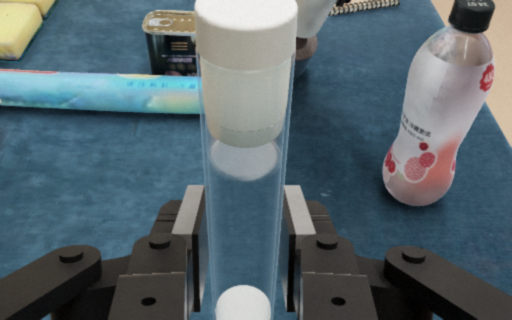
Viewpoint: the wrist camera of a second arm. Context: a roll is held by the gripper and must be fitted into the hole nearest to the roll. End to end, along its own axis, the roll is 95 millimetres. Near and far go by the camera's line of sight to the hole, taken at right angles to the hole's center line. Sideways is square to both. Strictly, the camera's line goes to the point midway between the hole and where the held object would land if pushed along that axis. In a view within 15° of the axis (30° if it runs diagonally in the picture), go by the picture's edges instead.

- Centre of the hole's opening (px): (289, 35)
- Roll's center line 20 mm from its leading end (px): (307, 12)
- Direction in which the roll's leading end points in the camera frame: [-0.23, 0.33, 0.92]
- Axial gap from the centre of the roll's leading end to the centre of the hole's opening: 30 mm
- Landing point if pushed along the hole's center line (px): (293, 37)
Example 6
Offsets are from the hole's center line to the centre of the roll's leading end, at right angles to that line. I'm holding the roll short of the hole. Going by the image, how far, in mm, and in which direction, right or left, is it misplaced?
7 mm, right
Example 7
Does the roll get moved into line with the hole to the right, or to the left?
left
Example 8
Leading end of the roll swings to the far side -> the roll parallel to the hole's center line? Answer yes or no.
No
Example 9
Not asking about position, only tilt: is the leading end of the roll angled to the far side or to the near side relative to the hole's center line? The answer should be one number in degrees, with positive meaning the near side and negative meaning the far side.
-7
